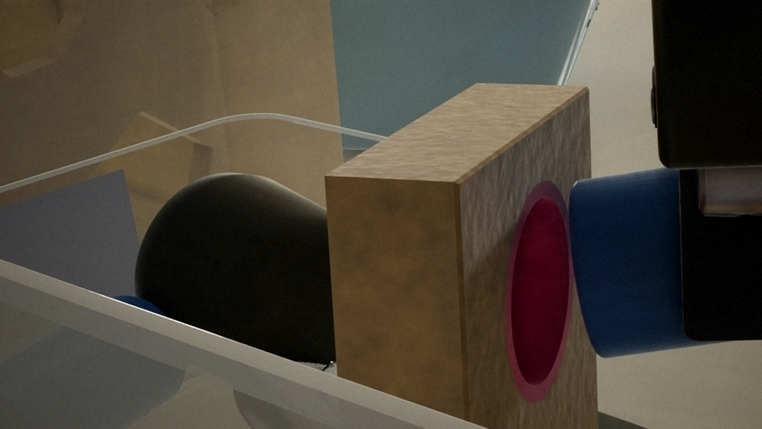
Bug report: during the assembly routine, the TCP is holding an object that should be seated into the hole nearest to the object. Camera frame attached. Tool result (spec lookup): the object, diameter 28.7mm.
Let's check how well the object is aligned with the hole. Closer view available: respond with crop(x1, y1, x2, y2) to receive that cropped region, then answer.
crop(372, 39, 762, 429)
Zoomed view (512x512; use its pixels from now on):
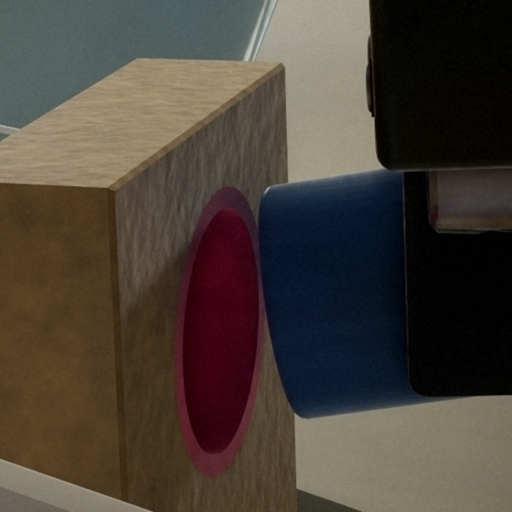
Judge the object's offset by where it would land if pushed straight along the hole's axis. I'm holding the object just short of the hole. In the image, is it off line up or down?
up
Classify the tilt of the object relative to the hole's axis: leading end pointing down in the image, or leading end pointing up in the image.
down
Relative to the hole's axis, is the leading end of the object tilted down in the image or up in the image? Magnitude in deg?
down, 12 degrees
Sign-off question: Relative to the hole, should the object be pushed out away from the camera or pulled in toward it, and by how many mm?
In toward the camera, 4.1 mm
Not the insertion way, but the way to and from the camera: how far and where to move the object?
4.1 mm closer to the camera
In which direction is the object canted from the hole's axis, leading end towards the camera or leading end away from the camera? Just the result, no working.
towards
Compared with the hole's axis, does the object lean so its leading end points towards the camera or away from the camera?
towards
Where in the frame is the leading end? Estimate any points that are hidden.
(281, 303)
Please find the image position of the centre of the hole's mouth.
(222, 331)
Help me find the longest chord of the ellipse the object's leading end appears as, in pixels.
235 px
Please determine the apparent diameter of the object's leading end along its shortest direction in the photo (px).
35 px
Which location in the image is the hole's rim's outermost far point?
(258, 333)
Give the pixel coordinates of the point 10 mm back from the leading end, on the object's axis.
(362, 291)
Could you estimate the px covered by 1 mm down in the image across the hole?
8.2
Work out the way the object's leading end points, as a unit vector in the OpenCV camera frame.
[-0.96, 0.15, 0.25]
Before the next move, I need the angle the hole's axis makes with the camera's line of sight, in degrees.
73 degrees
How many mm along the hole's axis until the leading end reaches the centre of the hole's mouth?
5.9 mm
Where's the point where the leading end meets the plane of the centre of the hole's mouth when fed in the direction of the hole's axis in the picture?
(234, 300)
